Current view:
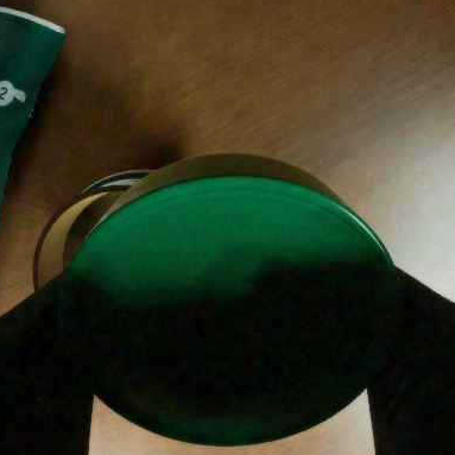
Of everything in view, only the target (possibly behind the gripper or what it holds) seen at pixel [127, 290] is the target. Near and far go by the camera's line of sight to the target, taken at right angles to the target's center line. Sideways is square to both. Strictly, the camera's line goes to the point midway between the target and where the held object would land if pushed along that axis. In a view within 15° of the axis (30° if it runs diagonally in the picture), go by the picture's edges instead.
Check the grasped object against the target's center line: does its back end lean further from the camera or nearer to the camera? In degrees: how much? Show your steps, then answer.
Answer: Leading end at (229, 293)
20 mm back along its center line: (232, 348)
If it were straight, that would be at (230, 328)
The difference has a component of 19.6 px further from the camera
At about 4.83 px/mm, that's 19.6 / 4.83 = 4.1 mm
Its back end leans asin(4.1 / 20) = 12° that way, so its leading end points nearer to the camera
Answer: 12° further

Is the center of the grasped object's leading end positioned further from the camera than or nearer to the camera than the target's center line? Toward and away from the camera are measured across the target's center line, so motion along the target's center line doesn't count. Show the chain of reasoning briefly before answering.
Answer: Leading end at (229, 293), target at (127, 290)
Gap along the axis ≈ 14.5 mm
Pushed straight on, it lands at (228, 275)
Its miss has a component of 50.1 px nearer to the camera
Scale that way ≈ 3.42 px/mm
Offset = 50.1 / 3.42 = 14.6 mm
Answer: nearer

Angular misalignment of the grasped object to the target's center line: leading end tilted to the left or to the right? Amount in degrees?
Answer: 5° left
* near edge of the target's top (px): (163, 191)
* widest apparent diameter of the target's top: 210 px
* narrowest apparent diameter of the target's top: 188 px
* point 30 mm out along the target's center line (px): (93, 335)
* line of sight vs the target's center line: 24°
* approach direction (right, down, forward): [0.00, 0.04, 1.00]
